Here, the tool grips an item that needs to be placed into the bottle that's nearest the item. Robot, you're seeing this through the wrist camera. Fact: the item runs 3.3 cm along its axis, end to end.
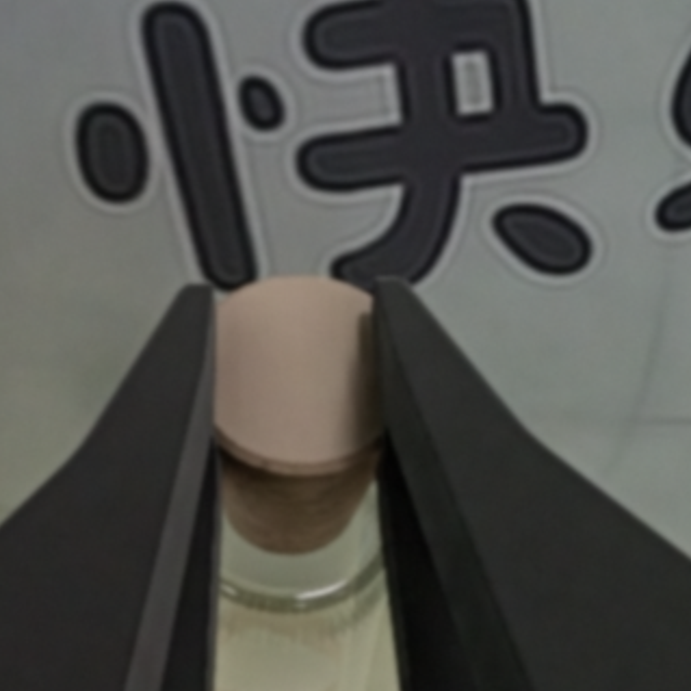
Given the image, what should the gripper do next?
Tilt the item's tail end 12° further from the camera, pivoting on its leading end. Shift the item 1 mm nearer to the camera. Then slide it straight in.
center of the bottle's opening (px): x=286, y=513
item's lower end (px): x=289, y=495
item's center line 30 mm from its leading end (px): x=300, y=382
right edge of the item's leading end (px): x=358, y=498
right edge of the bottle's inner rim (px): x=375, y=517
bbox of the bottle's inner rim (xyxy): [197, 444, 374, 588]
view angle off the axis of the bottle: 34°
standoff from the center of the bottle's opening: 3 mm
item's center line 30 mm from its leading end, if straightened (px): x=298, y=332
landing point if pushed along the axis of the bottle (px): x=288, y=508
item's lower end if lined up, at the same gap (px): x=287, y=500
